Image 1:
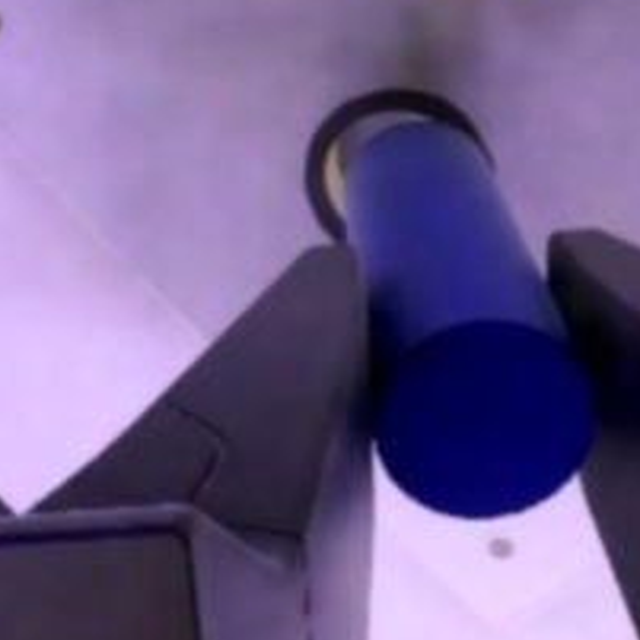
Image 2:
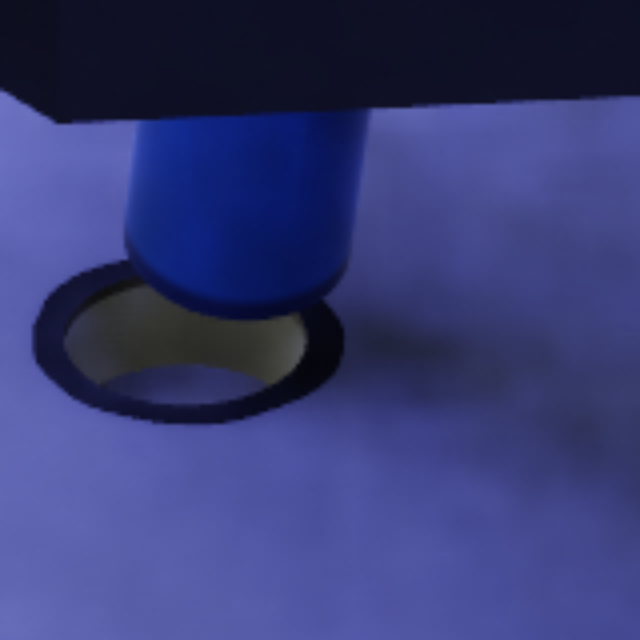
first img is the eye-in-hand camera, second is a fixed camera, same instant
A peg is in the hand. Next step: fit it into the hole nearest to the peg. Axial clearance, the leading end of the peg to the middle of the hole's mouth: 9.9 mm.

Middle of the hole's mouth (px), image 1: [398, 181]
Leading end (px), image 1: [418, 191]
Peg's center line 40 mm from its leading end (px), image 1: [467, 362]
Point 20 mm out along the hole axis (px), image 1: [372, 258]
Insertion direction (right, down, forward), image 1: [0.17, -0.37, 0.91]
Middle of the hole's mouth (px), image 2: [185, 337]
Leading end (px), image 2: [236, 243]
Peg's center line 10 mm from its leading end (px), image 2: [249, 141]
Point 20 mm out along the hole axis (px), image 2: [187, 96]
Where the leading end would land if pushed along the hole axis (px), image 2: [235, 362]
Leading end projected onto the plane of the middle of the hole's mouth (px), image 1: [428, 156]
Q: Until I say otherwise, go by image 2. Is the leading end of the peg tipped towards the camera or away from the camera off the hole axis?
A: Away
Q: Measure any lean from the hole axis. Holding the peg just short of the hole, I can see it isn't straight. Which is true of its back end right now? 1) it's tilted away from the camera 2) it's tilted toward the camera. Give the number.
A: 2
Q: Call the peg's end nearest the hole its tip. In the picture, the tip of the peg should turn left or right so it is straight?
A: right
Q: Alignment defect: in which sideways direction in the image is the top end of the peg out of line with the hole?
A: Right
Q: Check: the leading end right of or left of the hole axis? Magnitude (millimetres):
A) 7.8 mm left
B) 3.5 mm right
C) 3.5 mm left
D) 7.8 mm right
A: B
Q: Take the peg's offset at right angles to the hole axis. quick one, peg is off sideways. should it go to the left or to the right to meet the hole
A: to the left
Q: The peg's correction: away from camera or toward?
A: Away from the camera.
